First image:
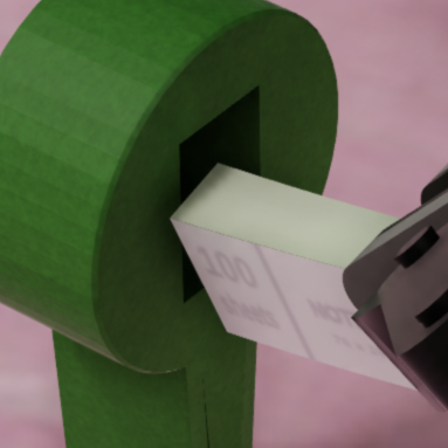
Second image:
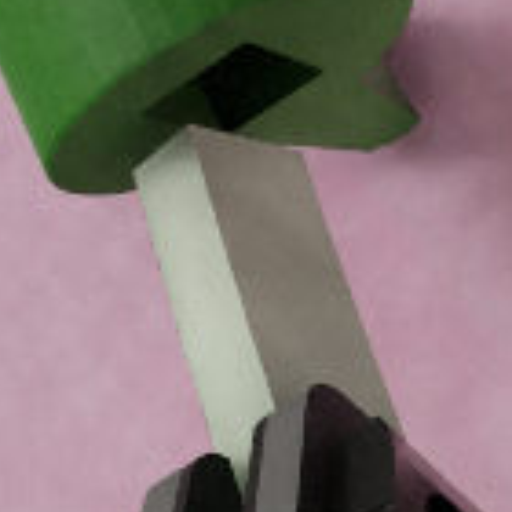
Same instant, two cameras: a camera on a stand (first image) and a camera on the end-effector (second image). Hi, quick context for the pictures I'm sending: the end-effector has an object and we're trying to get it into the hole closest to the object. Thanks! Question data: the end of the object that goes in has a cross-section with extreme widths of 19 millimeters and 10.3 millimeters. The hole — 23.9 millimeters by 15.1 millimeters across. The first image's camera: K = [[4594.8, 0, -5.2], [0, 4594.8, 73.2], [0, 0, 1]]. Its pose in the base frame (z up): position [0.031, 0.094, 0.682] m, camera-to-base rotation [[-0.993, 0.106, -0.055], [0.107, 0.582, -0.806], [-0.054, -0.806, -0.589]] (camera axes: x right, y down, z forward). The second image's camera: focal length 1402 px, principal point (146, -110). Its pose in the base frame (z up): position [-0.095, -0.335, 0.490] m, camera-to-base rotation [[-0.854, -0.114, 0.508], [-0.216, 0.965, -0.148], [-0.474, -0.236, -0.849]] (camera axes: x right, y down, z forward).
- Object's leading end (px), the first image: (222, 248)
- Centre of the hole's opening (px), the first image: (221, 194)
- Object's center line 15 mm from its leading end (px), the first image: (316, 272)
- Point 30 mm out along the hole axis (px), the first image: (422, 289)
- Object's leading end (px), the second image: (219, 161)
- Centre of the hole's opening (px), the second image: (235, 92)
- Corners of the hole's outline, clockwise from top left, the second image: (135, 116), (246, 41), (326, 71), (226, 136)
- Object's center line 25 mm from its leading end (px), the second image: (293, 364)
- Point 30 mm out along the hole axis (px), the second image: (364, 334)
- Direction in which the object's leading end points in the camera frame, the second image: [-0.28, -0.72, 0.63]
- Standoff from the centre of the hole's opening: 5.2 mm
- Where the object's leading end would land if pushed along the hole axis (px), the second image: (199, 122)
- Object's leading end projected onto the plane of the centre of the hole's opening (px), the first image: (188, 231)
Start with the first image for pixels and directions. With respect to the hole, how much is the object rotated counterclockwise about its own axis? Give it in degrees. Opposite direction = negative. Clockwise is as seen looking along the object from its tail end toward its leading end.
14.5
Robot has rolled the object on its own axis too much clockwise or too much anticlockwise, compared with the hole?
anticlockwise
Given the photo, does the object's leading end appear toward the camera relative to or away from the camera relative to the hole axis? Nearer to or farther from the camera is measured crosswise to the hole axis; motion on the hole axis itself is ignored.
Toward
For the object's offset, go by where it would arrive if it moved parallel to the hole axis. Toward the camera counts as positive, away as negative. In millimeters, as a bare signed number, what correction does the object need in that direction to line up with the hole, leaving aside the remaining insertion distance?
-3.2
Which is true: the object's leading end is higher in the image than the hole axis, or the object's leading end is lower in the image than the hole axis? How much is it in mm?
Lower, 5.7 mm
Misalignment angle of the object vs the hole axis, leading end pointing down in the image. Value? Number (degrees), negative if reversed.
8.4
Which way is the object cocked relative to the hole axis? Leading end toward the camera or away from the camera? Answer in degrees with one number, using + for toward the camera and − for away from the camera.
-11.0
